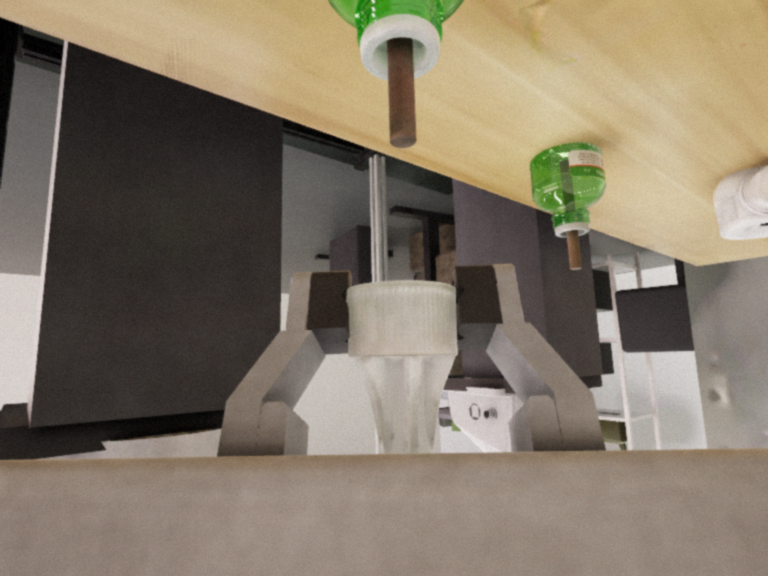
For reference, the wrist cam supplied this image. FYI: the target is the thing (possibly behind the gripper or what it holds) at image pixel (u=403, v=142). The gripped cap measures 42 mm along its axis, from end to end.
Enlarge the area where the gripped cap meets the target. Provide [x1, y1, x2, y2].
[220, 70, 620, 470]
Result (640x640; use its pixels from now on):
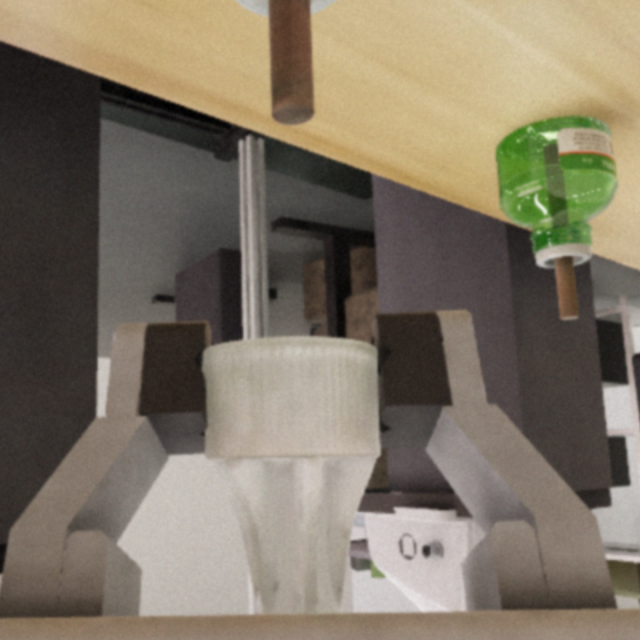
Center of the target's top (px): [292, 116]
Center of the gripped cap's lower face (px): [288, 351]
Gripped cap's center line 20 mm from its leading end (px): [293, 476]
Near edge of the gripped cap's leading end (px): [287, 335]
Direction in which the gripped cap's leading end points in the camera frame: [-0.03, -0.99, 0.17]
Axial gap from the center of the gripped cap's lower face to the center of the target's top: 37 mm
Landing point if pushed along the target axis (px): [281, 139]
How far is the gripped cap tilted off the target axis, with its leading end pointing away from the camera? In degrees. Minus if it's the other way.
0
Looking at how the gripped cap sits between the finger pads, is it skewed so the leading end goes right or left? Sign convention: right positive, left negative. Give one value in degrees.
0
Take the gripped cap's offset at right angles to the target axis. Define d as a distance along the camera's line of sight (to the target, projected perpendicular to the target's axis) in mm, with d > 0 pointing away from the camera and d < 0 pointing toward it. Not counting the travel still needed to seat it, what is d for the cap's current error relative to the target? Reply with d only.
8
